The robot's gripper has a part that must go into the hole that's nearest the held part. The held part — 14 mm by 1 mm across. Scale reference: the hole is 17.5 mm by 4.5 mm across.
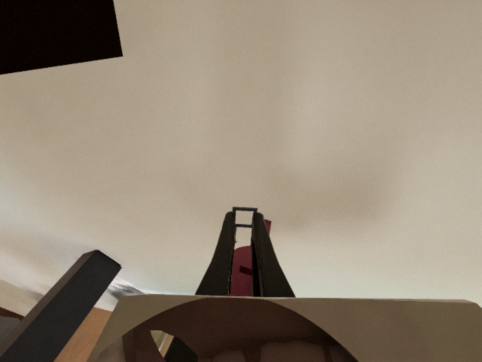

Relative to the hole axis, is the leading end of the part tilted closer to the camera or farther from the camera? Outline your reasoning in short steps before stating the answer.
If it were straight, the part would be seen about 38° from end-on
It's seen about 32° from end-on
Its tail end leans 38 - 32 = 6° closer to the camera, so its leading end points farther from the camera
Answer: farther

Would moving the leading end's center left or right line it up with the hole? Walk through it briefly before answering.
Leading end at [243, 226], hole at [251, 272]
Gap along the axis ≈ 35.0 mm
Pushed straight in, it lands at [240, 256]
Its miss has a component of 12.9 px left
Scale that way ≈ 1.42 px/mm
Offset = 12.9 / 1.42 = 9.1 mm
Answer: right

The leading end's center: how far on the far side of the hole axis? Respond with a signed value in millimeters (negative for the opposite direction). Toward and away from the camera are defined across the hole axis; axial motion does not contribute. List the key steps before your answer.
Leading end at [243, 226], hole at [251, 272]
Gap along the axis ≈ 35.0 mm
Pushed straight in, it lands at [240, 256]
Its miss has a component of 13.7 px farther from the camera
Scale that way ≈ 1.33 px/mm
Offset = 13.7 / 1.33 = 10.3 mm
Answer: 10.3

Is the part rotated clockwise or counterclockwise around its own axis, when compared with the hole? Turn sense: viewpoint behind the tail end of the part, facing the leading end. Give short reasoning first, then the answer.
Across its leading end, its midline runs from [231, 226] to [254, 227]
Matched to the hole, that would run from [232, 223] to [253, 230]
So it's rolled about 17° counterclockwise
Answer: counterclockwise
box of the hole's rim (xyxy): [237, 265, 264, 279]
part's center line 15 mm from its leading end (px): [244, 212]
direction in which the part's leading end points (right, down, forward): [-0.05, 0.70, 0.71]
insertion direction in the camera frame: [-0.06, 0.77, 0.64]
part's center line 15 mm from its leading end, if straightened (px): [244, 210]
